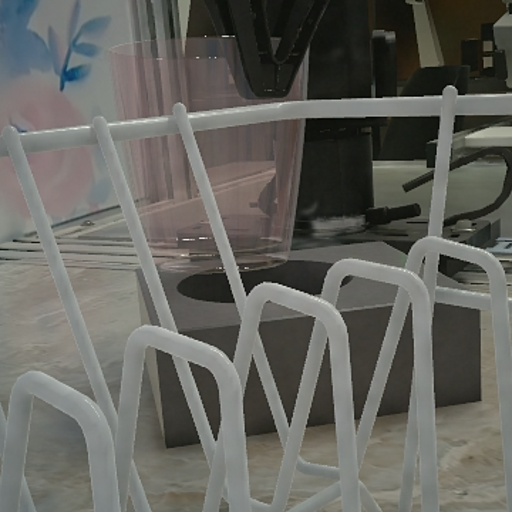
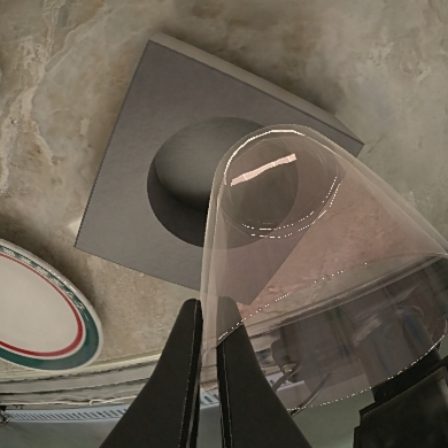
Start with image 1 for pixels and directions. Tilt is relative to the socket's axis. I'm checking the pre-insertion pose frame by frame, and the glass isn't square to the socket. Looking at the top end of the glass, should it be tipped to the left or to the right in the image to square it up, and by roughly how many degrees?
To the left, about 2°
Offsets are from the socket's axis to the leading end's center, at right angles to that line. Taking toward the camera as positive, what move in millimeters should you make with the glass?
17.5 mm
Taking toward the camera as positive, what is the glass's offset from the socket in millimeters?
-17.5 mm
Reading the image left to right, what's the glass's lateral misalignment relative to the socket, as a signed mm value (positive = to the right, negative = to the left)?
-19.1 mm
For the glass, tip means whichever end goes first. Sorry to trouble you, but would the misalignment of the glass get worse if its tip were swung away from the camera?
No
